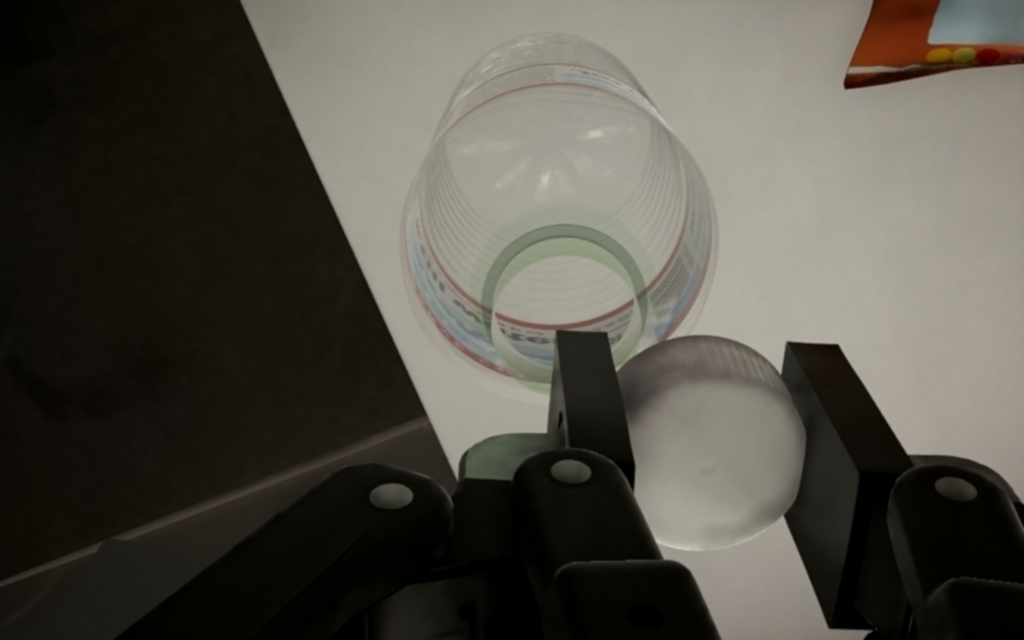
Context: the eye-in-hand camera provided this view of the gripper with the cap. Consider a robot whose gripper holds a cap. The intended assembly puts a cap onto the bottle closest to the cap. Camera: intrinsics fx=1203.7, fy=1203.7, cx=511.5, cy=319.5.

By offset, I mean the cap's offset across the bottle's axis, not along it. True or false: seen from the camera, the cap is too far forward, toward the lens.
False

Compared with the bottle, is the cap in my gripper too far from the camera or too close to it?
It's too far from the camera.

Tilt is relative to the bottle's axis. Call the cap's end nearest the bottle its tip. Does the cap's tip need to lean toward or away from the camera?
It needs to lean away from the camera.

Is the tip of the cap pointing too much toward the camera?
Yes

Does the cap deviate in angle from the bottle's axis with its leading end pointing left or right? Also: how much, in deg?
left, 1°
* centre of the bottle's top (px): [564, 307]
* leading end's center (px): [693, 425]
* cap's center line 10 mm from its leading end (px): [705, 462]
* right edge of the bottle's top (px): [647, 290]
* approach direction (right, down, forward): [0.02, -0.32, 0.95]
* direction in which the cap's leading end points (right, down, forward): [-0.01, -0.39, 0.92]
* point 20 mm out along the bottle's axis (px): [567, 348]
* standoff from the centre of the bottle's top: 40 mm
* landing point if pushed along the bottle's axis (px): [663, 329]
